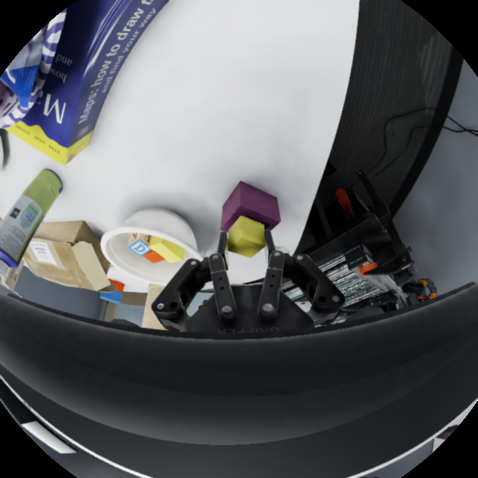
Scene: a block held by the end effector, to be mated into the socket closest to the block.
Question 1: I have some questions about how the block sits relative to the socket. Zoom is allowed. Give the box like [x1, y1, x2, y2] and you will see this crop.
[190, 160, 290, 260]
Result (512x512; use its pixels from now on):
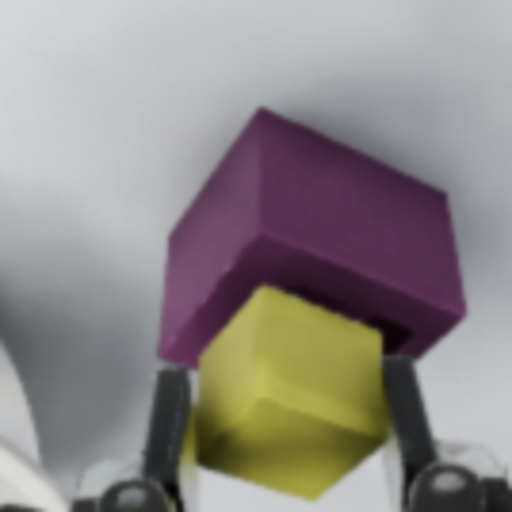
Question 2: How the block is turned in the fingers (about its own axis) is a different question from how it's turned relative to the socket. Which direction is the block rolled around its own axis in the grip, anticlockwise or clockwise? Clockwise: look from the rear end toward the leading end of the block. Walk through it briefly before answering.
Across its leading end, its midline runs from (228, 319) to (346, 365)
Square in the fingers, that would run from (220, 344) to (358, 341)
So it's rolled about 34° clockwise
Final answer: Clockwise
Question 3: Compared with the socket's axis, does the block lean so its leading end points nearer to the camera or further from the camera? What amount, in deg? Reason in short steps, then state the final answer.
Leading end at (289, 343)
20 mm back along its center line: (289, 422)
If it were straight, that would be at (290, 421)
The difference has a component of 0.4 px further from the camera
At about 2.93 px/mm, that's 0.4 / 2.93 = 0.1 mm
Its rear end leans asin(0.1 / 20) = 0° that way
Final answer: 0 deg
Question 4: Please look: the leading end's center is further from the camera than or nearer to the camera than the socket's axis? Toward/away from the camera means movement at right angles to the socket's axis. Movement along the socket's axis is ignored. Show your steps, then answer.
Leading end at (289, 343), socket at (322, 345)
Gap along the axis ≈ 7.3 mm
Pushed straight in, it lands at (288, 316)
Its miss has a component of 30.0 px nearer to the camera
Scale that way ≈ 2.98 px/mm
Offset = 30.0 / 2.98 = 10.1 mm
Final answer: Nearer
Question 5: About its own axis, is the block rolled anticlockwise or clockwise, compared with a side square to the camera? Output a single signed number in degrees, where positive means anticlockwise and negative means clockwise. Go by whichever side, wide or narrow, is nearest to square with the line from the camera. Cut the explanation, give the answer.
-31
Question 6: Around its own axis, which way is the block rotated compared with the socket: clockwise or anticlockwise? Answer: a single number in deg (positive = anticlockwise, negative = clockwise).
-1
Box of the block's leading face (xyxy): [197, 280, 384, 397]
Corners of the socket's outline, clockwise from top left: (297, 283), (416, 331), (343, 400), (230, 359)
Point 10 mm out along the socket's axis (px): (323, 381)
